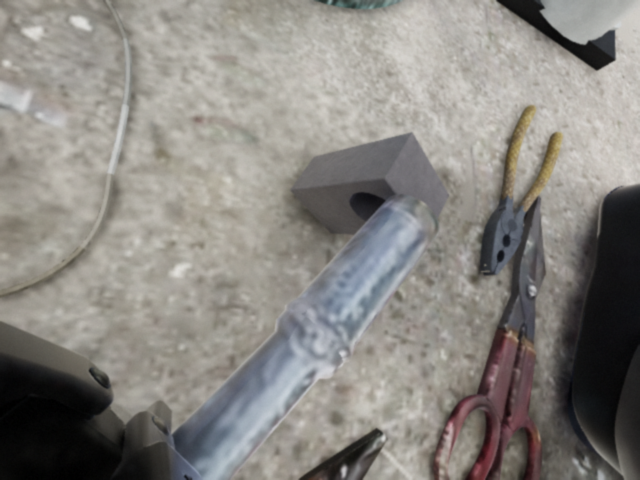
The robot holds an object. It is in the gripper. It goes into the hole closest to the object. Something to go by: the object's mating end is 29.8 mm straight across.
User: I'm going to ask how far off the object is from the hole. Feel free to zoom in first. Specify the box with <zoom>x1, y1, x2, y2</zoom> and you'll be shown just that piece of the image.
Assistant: <zoom>240, 90, 560, 410</zoom>
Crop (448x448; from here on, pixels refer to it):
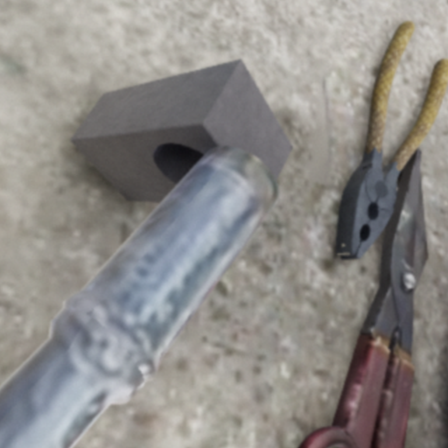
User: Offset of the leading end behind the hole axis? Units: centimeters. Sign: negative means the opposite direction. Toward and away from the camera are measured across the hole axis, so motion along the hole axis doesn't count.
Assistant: -1.62
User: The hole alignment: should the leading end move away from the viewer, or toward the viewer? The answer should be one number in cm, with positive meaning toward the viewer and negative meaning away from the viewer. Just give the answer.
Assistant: -1.62
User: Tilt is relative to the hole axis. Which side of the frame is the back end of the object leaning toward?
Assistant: Left
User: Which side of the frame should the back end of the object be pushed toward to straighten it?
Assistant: Right
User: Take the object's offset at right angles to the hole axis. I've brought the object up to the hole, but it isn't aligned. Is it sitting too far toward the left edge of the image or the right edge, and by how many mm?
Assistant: The right edge, 17.8 mm
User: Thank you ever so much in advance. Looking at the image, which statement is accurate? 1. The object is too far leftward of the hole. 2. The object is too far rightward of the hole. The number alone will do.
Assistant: 2
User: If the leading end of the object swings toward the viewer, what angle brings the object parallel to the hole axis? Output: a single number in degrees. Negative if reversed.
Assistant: +8
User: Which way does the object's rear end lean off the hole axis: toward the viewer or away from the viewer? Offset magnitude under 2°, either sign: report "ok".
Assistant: Toward
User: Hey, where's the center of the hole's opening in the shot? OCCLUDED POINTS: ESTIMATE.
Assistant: (188, 170)
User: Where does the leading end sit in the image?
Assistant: (238, 180)
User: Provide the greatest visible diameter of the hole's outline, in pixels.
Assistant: 79 px
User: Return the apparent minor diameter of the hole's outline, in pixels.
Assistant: 40 px
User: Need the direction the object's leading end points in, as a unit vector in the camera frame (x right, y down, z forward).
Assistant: [0.62, -0.65, 0.44]
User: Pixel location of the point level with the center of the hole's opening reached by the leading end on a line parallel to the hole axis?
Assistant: (242, 172)
